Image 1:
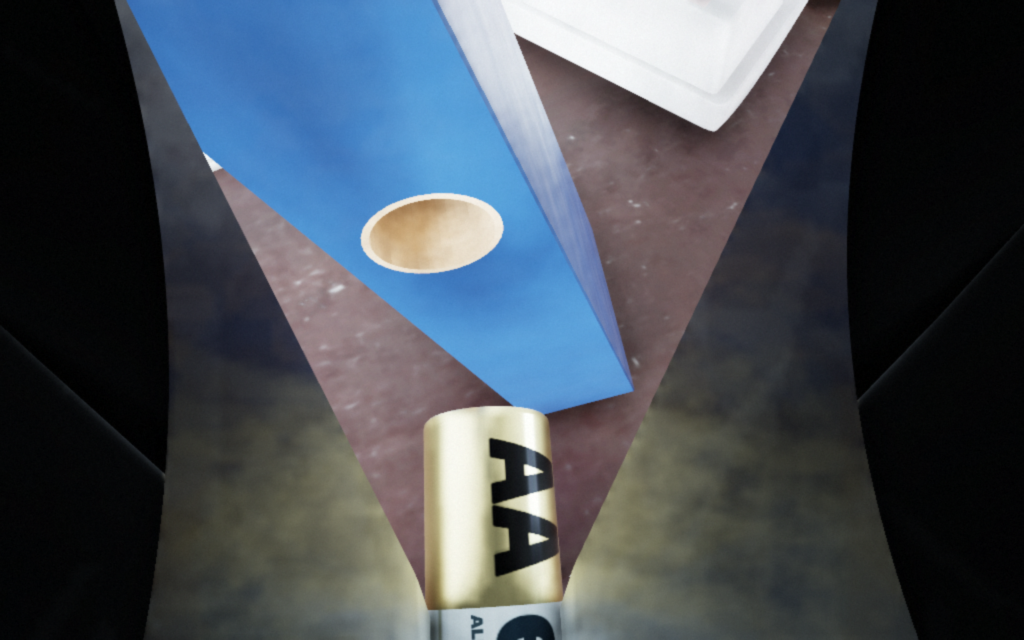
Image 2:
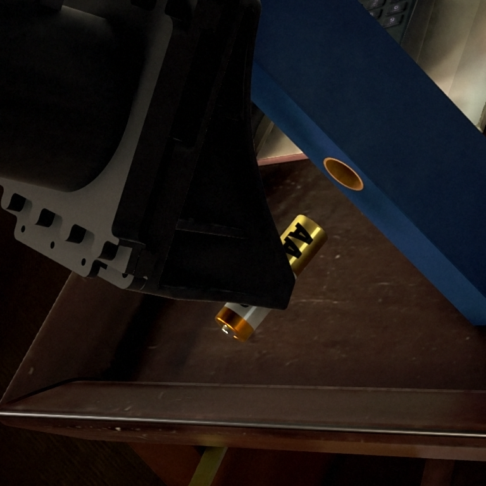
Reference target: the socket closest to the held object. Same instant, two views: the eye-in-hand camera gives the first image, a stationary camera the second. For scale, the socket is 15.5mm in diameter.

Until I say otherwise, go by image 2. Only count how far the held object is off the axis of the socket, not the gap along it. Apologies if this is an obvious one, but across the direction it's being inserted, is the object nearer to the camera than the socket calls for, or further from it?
nearer

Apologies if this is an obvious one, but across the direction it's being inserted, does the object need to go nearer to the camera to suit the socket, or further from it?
further

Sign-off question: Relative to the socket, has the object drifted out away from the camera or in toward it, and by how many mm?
In toward the camera, 1.3 mm

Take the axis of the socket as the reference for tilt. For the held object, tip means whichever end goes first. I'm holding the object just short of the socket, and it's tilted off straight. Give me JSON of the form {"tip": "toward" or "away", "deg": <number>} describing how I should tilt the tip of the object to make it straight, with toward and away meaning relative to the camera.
{"tip": "away", "deg": 7}

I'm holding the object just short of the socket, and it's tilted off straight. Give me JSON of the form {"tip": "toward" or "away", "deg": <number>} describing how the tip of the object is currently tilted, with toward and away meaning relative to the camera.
{"tip": "toward", "deg": 7}

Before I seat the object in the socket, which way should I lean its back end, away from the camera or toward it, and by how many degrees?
Toward the camera, by 7 degrees.

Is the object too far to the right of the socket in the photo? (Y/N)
Y

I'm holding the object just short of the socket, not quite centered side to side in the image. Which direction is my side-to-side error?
Rightward.
